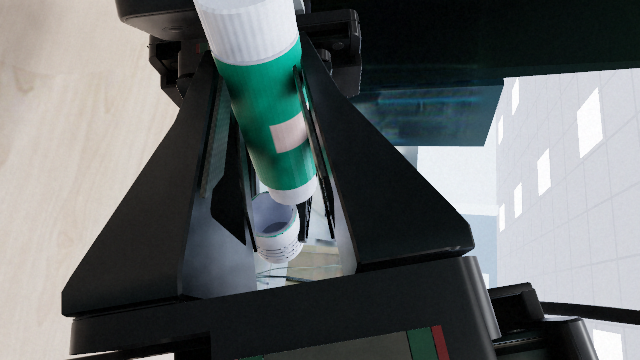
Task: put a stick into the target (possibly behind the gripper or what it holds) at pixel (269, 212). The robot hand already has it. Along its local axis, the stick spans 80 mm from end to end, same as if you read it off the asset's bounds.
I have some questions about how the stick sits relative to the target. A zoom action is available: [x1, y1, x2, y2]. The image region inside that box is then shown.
[170, 30, 420, 280]
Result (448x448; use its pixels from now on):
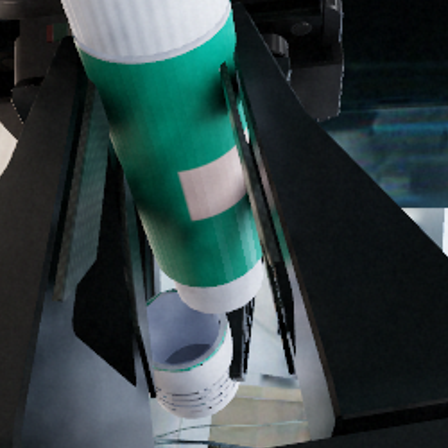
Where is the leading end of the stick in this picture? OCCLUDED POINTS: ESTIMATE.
(219, 277)
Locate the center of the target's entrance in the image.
(178, 327)
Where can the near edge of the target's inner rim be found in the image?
(187, 363)
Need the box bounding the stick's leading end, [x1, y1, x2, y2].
[176, 243, 263, 314]
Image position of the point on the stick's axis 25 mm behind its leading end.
(199, 201)
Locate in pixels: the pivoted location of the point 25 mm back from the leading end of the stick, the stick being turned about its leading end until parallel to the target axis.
(202, 204)
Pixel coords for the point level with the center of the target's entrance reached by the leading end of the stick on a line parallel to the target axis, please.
(230, 322)
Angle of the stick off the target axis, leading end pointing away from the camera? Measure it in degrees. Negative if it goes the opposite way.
-2
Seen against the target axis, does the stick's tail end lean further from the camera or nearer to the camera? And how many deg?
2 degrees further
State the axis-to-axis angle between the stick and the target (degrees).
2
